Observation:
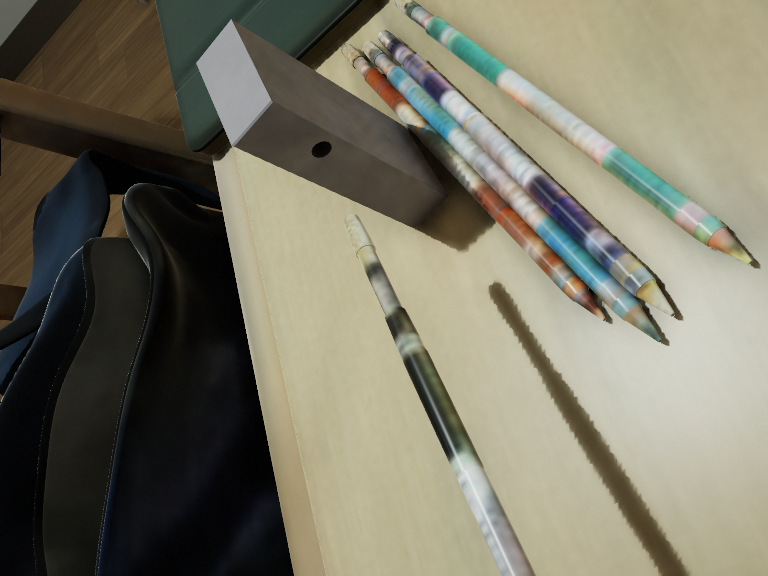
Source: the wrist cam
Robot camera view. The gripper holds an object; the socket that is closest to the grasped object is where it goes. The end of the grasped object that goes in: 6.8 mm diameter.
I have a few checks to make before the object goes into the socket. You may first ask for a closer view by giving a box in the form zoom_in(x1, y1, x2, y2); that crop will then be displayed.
zoom_in(250, 90, 450, 290)
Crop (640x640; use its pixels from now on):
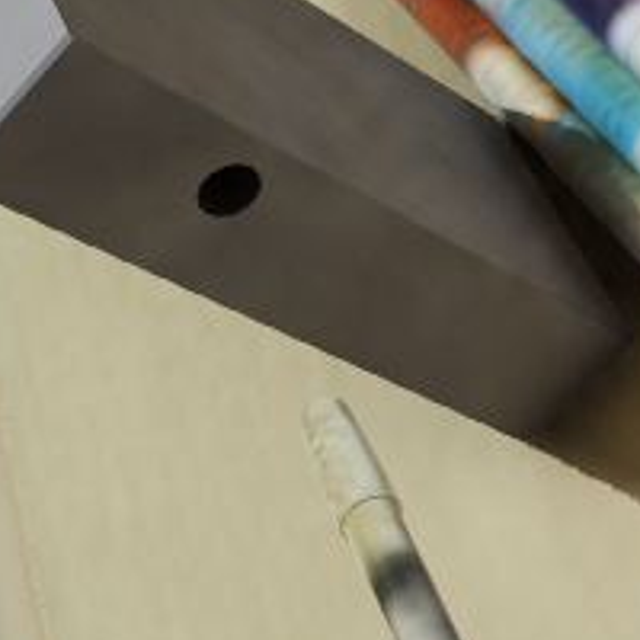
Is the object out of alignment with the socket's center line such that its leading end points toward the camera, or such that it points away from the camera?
away
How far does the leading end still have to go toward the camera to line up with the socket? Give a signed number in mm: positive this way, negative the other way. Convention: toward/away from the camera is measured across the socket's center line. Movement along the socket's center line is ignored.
6.8
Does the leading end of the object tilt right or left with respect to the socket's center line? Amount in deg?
1° right
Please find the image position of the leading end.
[321, 413]
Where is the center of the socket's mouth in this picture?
[229, 190]
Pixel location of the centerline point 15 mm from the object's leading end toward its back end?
[369, 516]
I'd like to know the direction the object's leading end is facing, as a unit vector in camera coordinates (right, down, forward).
[-0.35, -0.74, 0.57]
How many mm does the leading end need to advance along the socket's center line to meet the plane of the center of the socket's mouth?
27.1 mm
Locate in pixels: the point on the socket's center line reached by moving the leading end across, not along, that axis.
[321, 367]
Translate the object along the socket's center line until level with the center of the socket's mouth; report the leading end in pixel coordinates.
[231, 238]
